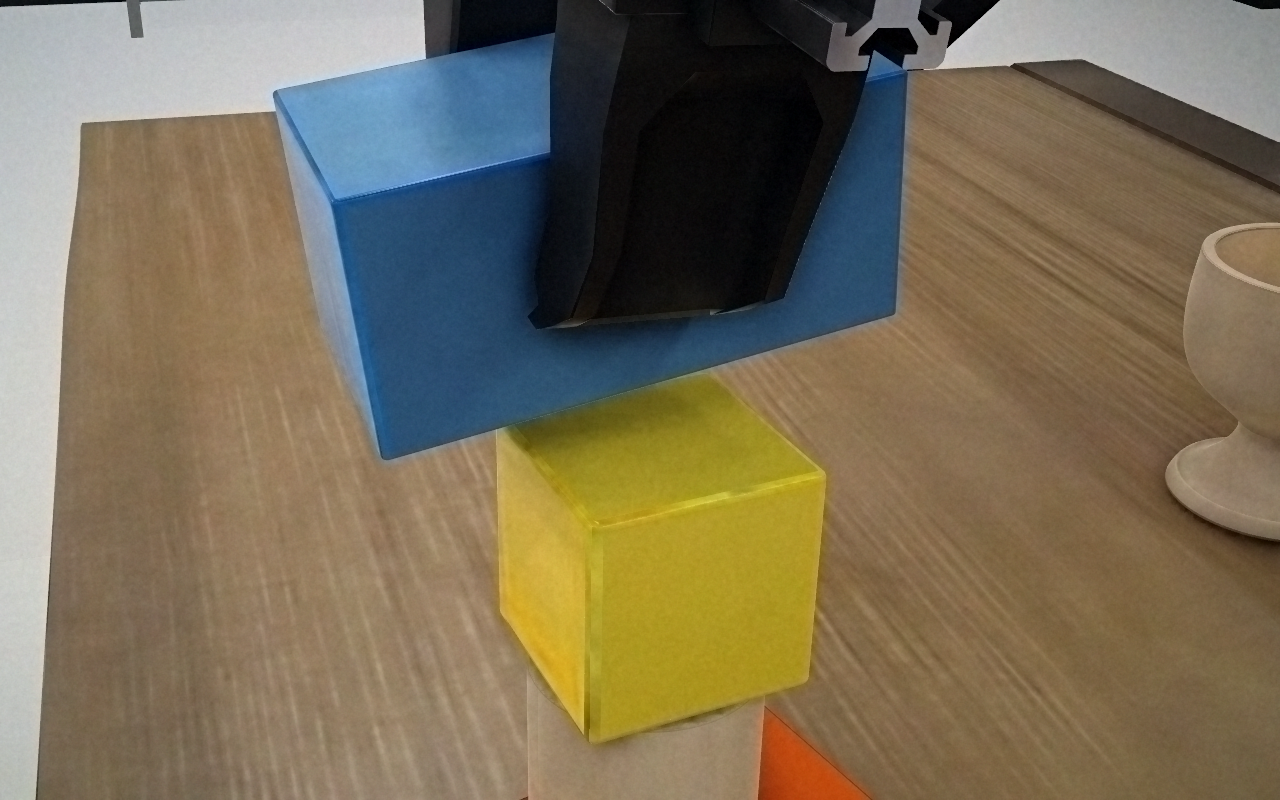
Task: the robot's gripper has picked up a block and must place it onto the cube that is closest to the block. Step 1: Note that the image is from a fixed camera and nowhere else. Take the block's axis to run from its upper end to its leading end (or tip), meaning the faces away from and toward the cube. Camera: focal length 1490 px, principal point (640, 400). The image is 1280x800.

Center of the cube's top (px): (657, 440)
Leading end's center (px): (605, 321)
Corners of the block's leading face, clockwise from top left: (320, 325), (781, 208), (900, 317), (382, 463)
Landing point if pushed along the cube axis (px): (604, 407)
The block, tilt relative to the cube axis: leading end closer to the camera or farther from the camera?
Farther
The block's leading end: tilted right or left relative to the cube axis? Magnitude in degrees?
Right, 5°
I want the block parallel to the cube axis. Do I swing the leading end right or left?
Left
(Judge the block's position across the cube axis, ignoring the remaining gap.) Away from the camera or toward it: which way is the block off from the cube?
away
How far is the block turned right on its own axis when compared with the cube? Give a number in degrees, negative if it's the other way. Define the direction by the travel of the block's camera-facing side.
-4
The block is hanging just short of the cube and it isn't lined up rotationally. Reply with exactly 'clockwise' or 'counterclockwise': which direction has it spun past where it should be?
clockwise
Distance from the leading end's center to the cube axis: 10 mm
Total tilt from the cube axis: 10°
